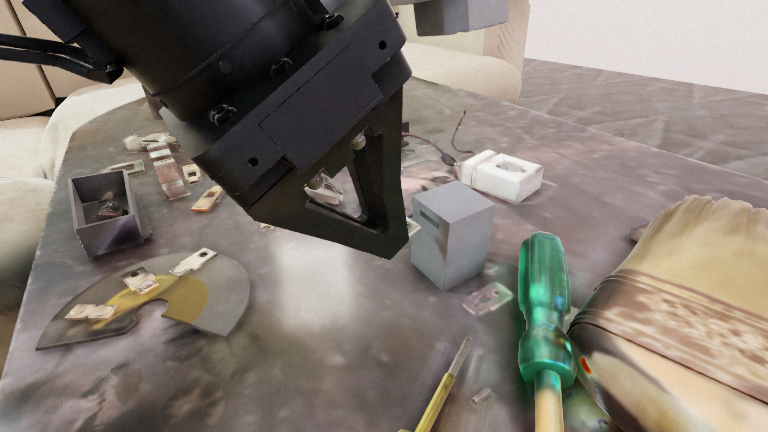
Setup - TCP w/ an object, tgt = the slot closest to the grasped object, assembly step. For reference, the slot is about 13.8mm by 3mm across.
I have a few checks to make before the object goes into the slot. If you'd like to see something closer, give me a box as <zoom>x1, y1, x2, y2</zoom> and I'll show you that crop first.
<zoom>370, 180, 470, 280</zoom>
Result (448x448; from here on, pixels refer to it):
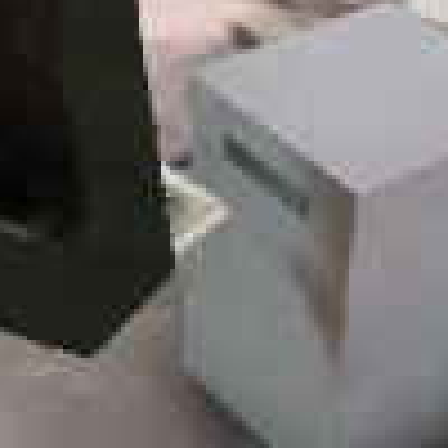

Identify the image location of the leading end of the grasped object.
(192, 186)

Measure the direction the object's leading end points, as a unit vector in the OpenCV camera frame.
[0.76, -0.59, 0.26]

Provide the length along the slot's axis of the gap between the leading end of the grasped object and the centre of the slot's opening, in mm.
9.6

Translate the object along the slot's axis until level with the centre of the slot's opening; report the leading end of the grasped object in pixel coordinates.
(260, 158)

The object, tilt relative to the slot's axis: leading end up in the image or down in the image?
up

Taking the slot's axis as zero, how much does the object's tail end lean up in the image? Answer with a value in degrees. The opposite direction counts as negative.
-16

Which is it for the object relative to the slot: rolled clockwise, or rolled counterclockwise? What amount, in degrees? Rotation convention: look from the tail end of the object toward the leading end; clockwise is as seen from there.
7° counterclockwise

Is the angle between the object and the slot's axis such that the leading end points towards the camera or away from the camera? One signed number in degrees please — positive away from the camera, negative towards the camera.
-11

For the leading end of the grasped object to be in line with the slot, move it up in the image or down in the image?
down

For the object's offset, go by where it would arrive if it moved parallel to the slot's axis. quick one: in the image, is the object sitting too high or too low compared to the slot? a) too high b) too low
a
